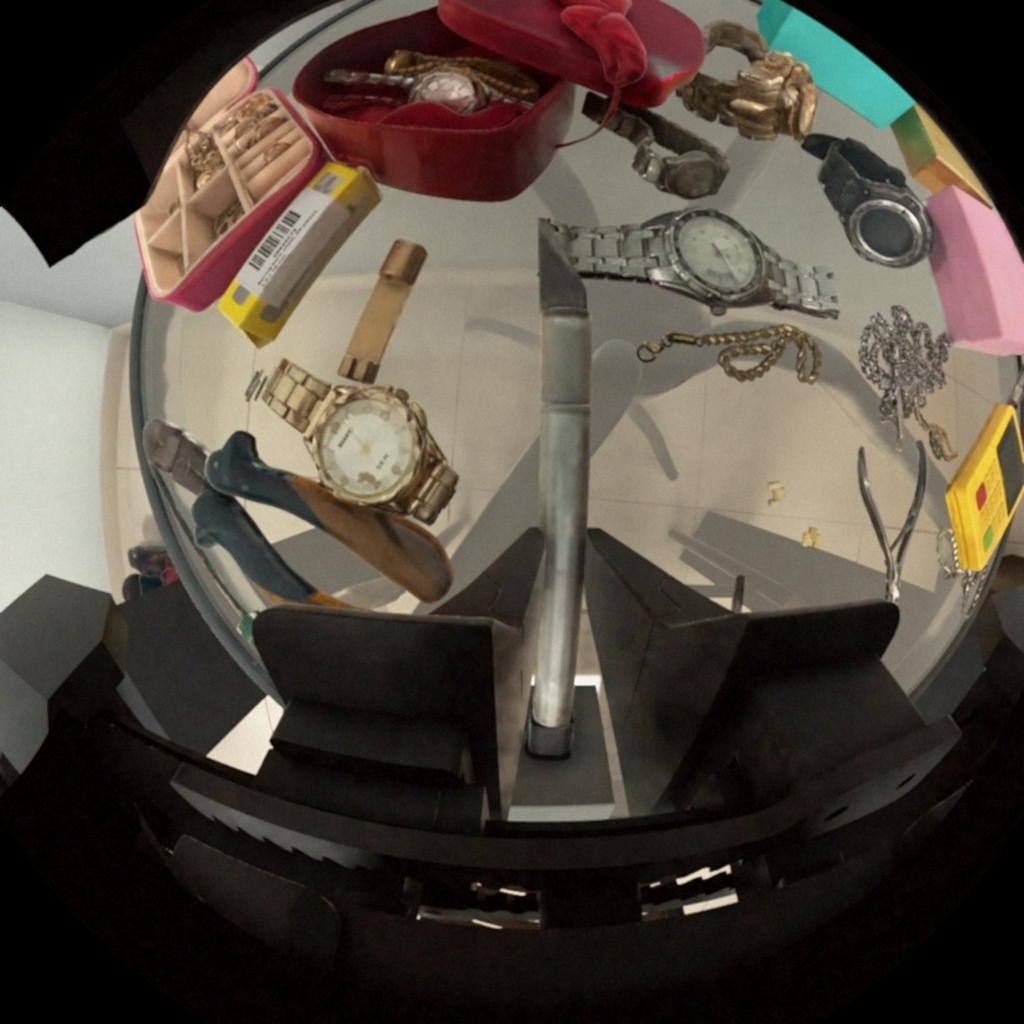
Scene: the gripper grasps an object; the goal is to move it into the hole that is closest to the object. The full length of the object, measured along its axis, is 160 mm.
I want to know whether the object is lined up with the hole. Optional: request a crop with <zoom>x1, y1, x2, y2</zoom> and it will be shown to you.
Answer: <zoom>490, 630, 660, 800</zoom>
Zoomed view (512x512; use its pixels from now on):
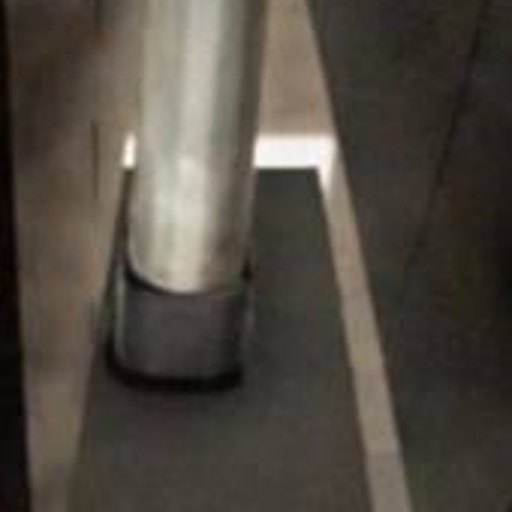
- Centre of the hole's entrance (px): [178, 334]
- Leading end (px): [180, 340]
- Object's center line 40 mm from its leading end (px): [200, 64]
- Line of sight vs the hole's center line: 33°
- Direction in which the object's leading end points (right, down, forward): [0.00, 0.97, 0.25]
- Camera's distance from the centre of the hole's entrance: 15.2 cm
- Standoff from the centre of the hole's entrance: 2 mm
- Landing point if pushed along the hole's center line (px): [178, 348]
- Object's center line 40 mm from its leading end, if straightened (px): [217, 113]

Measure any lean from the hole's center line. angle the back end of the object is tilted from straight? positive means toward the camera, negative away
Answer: -10°

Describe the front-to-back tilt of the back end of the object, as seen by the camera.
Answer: Leaning away from the camera

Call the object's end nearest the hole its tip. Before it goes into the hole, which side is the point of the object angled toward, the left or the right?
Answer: It's angled toward the right.

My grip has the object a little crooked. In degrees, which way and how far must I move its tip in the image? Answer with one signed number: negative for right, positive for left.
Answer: 3°

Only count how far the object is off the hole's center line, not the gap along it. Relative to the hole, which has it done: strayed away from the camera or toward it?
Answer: toward
